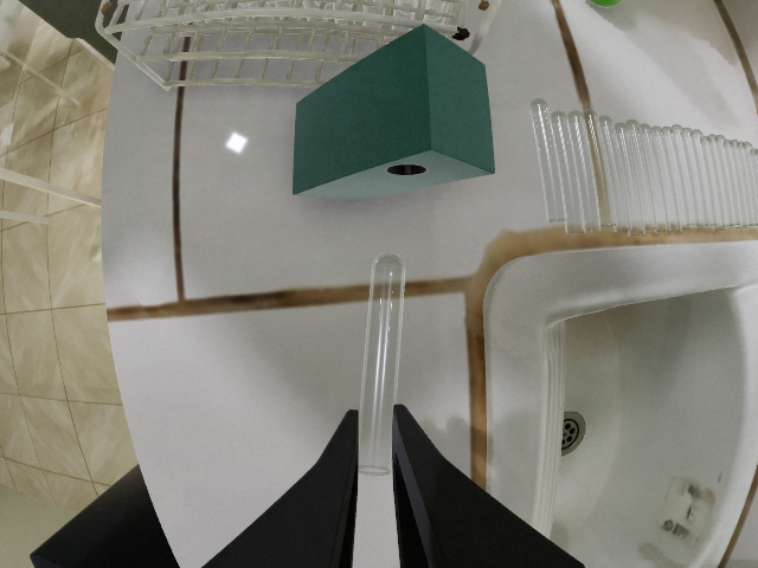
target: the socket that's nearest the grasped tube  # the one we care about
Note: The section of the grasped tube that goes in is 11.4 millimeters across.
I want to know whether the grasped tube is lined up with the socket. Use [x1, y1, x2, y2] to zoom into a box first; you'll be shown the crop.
[240, 70, 550, 380]
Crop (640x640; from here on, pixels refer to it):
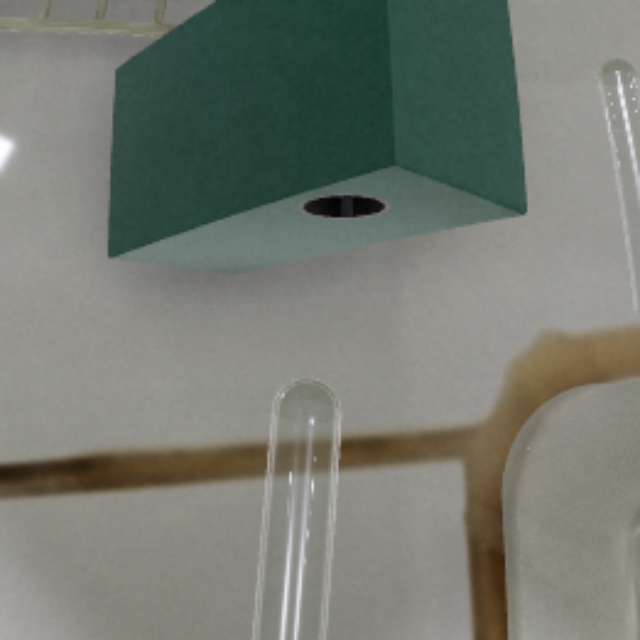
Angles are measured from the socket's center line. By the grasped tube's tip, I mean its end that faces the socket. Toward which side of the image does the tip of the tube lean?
Right
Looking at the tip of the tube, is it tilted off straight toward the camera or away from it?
Away
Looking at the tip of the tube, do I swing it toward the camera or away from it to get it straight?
Toward
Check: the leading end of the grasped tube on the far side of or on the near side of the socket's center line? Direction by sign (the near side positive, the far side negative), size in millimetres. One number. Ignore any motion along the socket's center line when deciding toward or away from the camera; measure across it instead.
-2
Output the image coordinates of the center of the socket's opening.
(344, 207)
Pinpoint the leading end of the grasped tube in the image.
(309, 380)
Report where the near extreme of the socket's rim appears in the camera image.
(344, 195)
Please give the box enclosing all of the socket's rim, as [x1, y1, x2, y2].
[303, 195, 385, 217]
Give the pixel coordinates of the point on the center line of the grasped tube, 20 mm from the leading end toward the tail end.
(300, 498)
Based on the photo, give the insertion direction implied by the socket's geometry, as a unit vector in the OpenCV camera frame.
[-0.01, -1.00, -0.03]
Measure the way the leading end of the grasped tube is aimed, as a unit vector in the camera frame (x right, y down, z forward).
[0.08, -0.96, 0.28]
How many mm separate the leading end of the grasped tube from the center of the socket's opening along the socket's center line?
29 mm
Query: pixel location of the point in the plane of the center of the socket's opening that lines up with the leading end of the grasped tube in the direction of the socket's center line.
(307, 209)
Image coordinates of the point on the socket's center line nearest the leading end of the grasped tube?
(346, 379)
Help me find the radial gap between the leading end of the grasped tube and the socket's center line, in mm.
6
